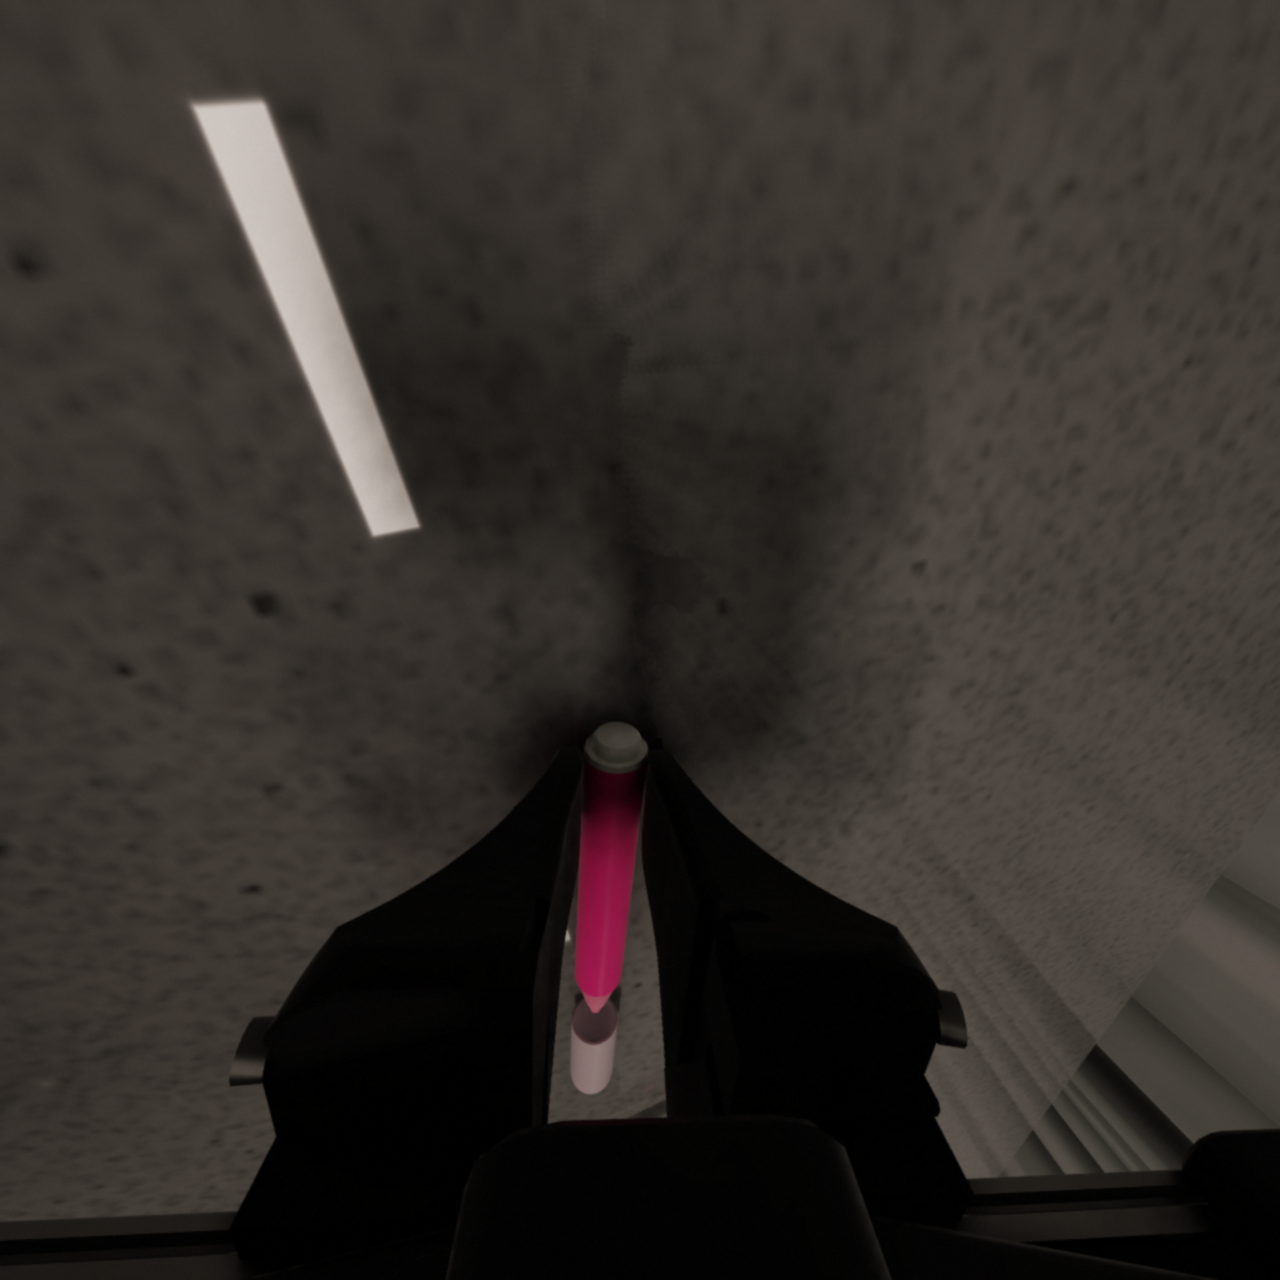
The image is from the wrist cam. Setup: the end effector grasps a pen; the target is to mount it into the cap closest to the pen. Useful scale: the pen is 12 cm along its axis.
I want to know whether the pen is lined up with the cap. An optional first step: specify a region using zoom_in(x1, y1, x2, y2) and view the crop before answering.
zoom_in(510, 950, 630, 1070)
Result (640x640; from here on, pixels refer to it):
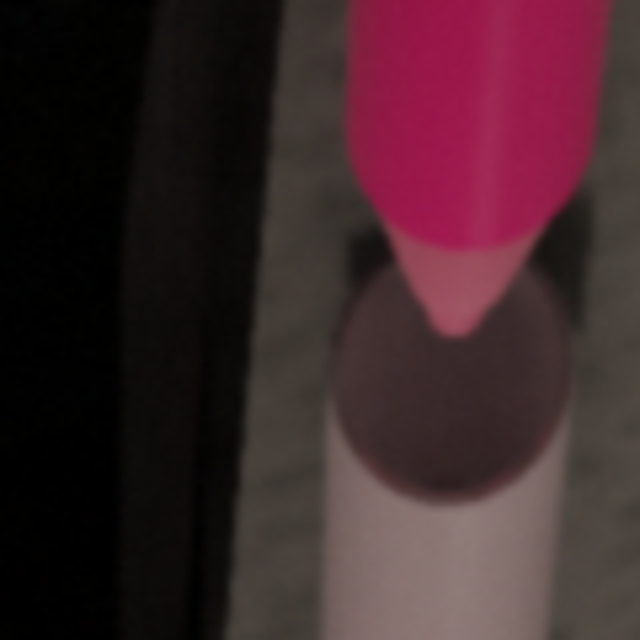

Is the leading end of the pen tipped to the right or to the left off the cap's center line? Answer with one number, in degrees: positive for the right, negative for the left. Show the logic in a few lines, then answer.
Leading end at (455, 313)
30 mm back along its center line: (476, 42)
If it were straight, that would be at (472, 41)
The difference has a component of 4.1 px to the right
At about 16.53 px/mm, that's 4.1 / 16.53 = 0.2 mm
Its back end leans asin(0.2 / 30) = 0° that way
Answer: 0

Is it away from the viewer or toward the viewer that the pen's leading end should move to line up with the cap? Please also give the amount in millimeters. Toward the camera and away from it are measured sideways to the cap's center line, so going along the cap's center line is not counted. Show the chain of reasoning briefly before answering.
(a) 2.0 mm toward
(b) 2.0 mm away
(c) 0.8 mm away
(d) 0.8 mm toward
Leading end at (455, 313), cap at (452, 359)
Gap along the axis ≈ 1.3 mm
Pushed straight in, it lands at (454, 325)
Its miss has a component of 34.9 px away from the viewer
Scale that way ≈ 17.56 px/mm
Offset = 34.9 / 17.56 = 2.0 mm
Answer: a

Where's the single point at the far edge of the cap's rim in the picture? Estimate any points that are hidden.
(460, 237)

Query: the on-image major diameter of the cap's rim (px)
255

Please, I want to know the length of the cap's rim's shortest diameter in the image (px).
219
